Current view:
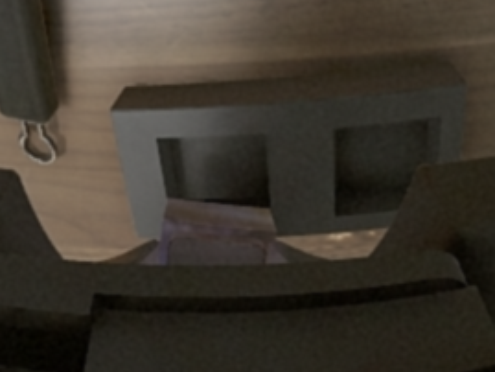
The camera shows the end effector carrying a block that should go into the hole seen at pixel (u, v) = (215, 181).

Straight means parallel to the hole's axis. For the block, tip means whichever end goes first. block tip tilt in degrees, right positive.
-4

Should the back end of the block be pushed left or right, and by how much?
Left, 4°

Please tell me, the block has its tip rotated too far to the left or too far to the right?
Too far to the left.

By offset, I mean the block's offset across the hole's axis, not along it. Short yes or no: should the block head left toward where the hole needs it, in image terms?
Yes

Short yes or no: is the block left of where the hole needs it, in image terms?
No

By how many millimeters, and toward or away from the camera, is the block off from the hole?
19 mm away from the camera.

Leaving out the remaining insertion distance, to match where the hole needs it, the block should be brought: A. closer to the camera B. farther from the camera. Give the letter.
A

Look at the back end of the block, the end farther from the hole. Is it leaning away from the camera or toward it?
Toward it

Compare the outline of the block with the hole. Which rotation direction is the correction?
Counterclockwise

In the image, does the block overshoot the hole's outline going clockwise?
Yes.

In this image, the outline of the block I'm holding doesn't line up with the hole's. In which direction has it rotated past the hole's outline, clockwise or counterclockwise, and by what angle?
Clockwise, 13°.
